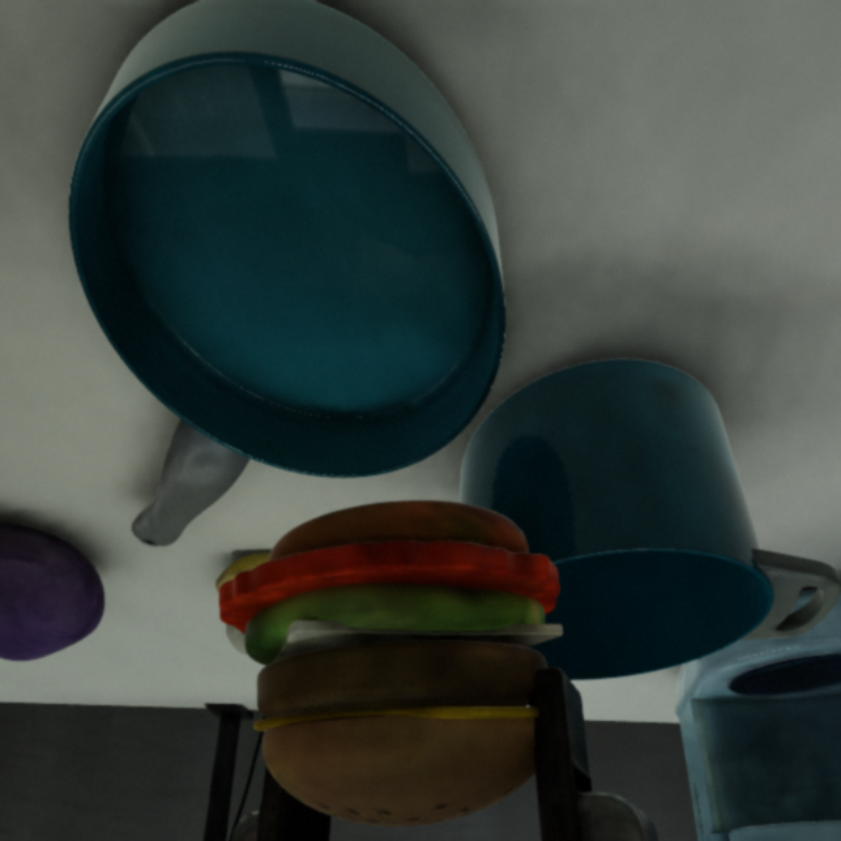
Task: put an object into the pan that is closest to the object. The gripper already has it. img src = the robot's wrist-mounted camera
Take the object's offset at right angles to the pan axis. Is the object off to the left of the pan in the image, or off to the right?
It's off to the right.
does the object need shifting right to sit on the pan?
no
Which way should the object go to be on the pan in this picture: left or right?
left
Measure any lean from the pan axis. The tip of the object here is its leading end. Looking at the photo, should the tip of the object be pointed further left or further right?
It should be pointed further right.
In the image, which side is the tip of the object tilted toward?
Left
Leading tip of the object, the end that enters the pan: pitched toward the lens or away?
Toward the lens
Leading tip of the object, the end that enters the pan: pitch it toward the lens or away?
Away
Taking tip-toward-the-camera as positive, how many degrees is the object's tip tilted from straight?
11 degrees
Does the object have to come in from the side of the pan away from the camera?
Yes
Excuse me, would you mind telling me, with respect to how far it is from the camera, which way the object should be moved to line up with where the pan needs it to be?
Nearer the camera
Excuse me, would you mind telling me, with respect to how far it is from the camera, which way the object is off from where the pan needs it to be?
Too far from the camera
